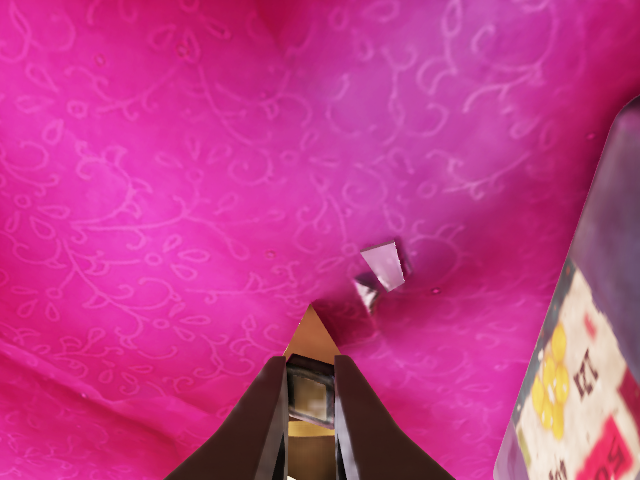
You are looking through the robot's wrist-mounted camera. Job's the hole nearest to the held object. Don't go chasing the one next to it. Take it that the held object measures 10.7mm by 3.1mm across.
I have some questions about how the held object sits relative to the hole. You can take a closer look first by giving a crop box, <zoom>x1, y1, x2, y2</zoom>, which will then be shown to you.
<zoom>270, 330, 400, 460</zoom>
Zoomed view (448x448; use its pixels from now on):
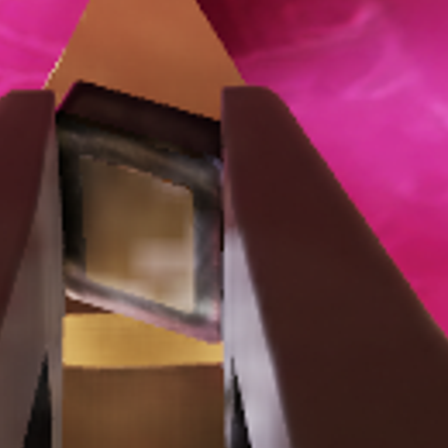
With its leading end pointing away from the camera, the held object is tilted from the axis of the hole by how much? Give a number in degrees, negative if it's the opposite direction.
-1.2
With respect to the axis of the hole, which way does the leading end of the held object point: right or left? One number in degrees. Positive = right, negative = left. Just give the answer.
+0.4
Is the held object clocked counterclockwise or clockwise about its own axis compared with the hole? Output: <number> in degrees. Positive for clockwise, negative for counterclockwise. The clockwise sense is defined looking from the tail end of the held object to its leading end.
+24.7
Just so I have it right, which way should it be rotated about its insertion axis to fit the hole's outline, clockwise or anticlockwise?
Anticlockwise
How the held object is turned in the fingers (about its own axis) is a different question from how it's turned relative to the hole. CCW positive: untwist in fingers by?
+23.3°
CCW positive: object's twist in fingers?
-23.3°
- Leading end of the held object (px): (150, 305)
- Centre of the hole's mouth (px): (154, 338)
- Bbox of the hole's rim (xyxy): [61, 309, 248, 366]
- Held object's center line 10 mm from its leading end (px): (147, 190)
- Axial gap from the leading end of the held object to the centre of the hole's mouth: 2.2 mm
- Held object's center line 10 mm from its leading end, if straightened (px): (148, 193)
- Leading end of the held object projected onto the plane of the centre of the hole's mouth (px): (150, 328)
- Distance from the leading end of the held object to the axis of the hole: 0.7 mm
